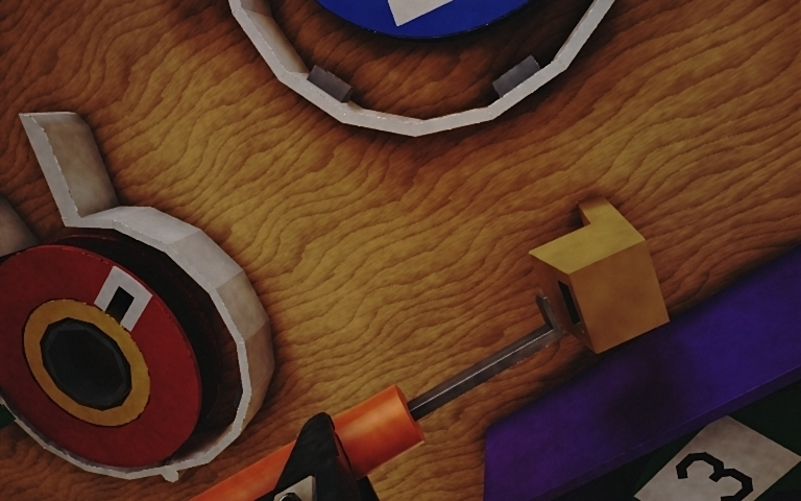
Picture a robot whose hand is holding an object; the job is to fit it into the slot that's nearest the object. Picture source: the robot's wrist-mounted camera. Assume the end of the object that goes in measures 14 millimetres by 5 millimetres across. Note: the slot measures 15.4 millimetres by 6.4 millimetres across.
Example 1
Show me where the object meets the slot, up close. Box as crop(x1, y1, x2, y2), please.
crop(400, 190, 630, 420)
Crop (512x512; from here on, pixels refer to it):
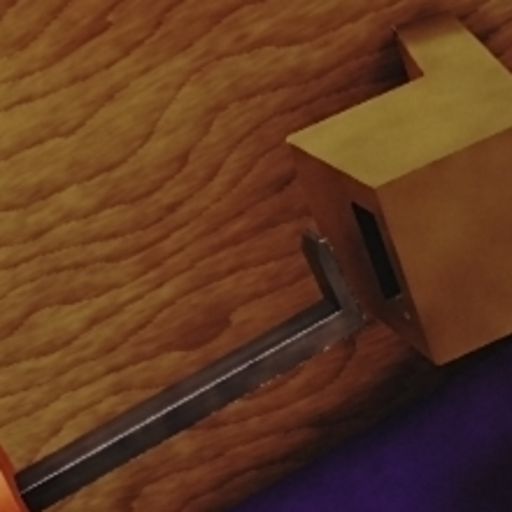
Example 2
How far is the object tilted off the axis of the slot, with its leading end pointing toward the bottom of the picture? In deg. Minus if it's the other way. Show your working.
Leading end at (340,275)
30 mm back along its center line: (140,389)
If it were straight, that would be at (130,369)
The difference has a component of 22.0 px toward the bottom of the picture
At about 8.0 px/mm, that's 22.0 / 8.0 = 2.8 mm
Its back end leans asin(2.8 / 30) = 5° that way, so its leading end points toward the top of the picture
=> -5
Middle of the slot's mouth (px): (379,259)
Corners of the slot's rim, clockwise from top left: (350,200), (373,214), (410,320), (386,302)
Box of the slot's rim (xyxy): [350, 200, 410, 320]
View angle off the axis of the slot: 73 degrees
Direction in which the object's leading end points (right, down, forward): [0.87, -0.48, 0.04]
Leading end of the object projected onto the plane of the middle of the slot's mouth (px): (375,259)
